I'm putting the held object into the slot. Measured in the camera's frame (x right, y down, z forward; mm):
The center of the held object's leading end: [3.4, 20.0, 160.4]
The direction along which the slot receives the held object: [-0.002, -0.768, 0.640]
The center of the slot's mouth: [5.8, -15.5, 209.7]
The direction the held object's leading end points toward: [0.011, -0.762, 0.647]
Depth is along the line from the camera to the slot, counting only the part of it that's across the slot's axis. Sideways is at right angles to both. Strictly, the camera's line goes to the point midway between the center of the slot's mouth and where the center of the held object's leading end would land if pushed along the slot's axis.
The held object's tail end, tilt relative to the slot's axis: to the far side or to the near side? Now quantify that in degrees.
Near side, 0.6°
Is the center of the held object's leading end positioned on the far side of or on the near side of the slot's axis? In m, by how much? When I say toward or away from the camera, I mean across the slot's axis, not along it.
Near side, 0.015 m
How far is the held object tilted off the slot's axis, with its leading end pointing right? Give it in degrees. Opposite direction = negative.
0.7
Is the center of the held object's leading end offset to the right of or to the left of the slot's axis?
Left
